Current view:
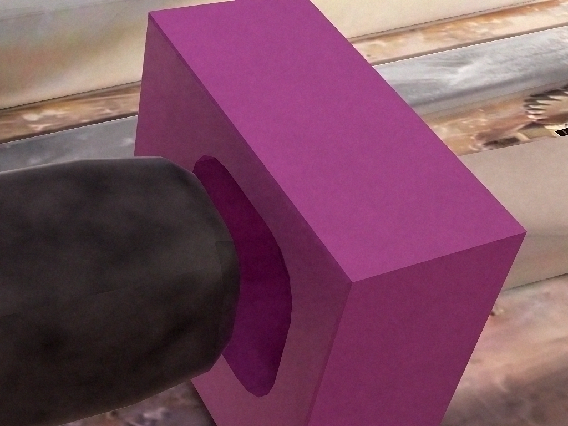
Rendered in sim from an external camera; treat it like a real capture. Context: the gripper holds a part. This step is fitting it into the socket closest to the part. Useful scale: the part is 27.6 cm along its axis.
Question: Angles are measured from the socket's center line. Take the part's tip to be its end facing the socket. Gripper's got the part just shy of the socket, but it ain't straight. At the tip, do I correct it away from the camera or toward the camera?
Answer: Away
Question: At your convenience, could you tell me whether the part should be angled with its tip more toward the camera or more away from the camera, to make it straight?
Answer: Away
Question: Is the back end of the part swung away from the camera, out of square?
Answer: Yes
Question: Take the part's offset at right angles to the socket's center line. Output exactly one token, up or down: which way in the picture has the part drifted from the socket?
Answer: up
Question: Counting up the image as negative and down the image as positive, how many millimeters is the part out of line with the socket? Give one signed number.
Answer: -6.6 mm
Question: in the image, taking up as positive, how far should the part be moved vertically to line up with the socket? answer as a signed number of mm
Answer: -6.6 mm
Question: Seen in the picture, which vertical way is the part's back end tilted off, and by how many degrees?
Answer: Up, 2°
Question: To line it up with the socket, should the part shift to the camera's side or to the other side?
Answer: the other side
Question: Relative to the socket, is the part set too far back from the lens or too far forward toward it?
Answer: Too far forward toward the lens, 14.9 mm.
